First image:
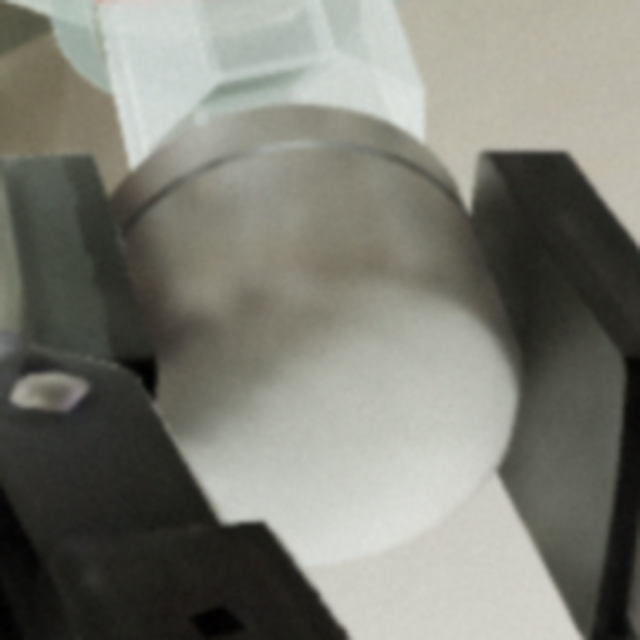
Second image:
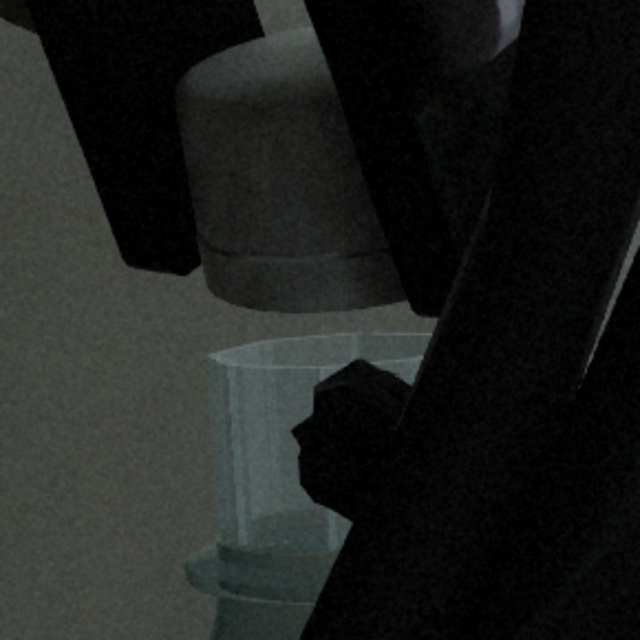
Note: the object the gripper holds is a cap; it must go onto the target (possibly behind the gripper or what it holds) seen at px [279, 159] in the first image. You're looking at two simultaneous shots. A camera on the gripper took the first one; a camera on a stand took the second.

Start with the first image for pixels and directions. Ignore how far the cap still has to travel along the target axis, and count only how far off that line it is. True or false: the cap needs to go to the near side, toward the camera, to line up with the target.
True

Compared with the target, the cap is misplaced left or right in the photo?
Left

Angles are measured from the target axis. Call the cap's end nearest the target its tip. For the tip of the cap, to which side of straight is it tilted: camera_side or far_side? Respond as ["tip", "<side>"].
["tip", "far_side"]

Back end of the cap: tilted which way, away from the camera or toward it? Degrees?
Toward the camera, 13.4°
